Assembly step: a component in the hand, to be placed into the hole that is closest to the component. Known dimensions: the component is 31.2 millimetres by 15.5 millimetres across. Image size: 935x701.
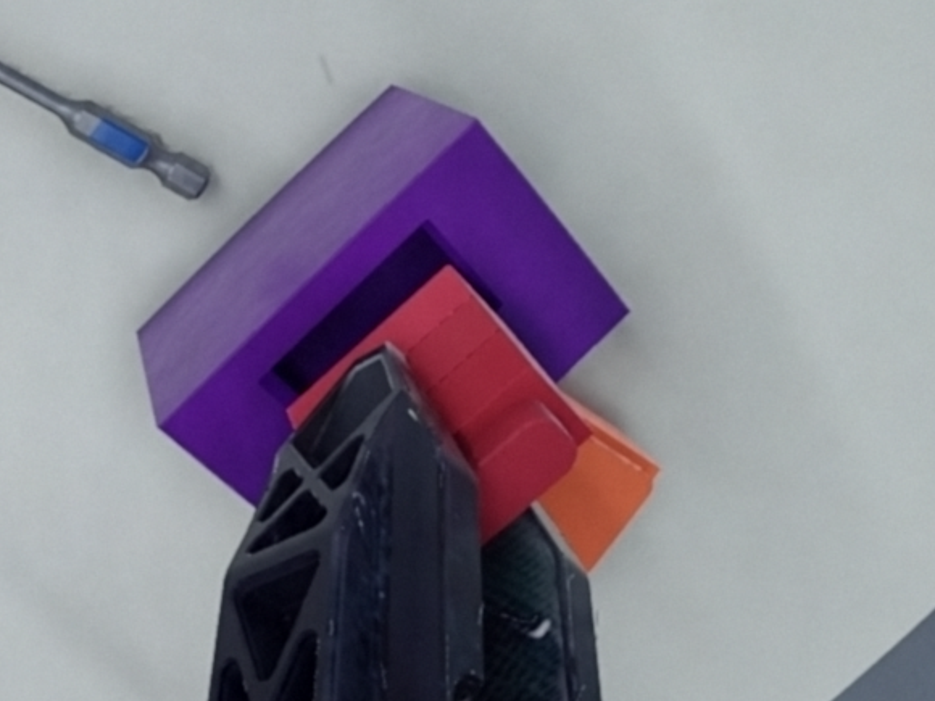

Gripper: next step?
Tilt the component's back end 8° toward the top of the picture, pivoting on its leading end. Then guide it straight in.

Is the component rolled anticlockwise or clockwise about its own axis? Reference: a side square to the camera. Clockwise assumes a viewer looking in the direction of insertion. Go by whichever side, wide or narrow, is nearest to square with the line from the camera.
anticlockwise

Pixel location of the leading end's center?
(398, 368)

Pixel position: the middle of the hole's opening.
(383, 342)

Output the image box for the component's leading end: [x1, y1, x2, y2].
[285, 263, 508, 465]

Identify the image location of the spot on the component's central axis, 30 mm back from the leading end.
(473, 490)

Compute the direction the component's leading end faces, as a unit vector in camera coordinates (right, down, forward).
[-0.28, -0.49, 0.82]

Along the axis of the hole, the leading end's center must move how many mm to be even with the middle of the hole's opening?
9.3 mm

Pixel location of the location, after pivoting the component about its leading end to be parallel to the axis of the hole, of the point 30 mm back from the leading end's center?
(475, 461)

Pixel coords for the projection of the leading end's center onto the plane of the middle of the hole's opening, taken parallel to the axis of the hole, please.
(380, 345)
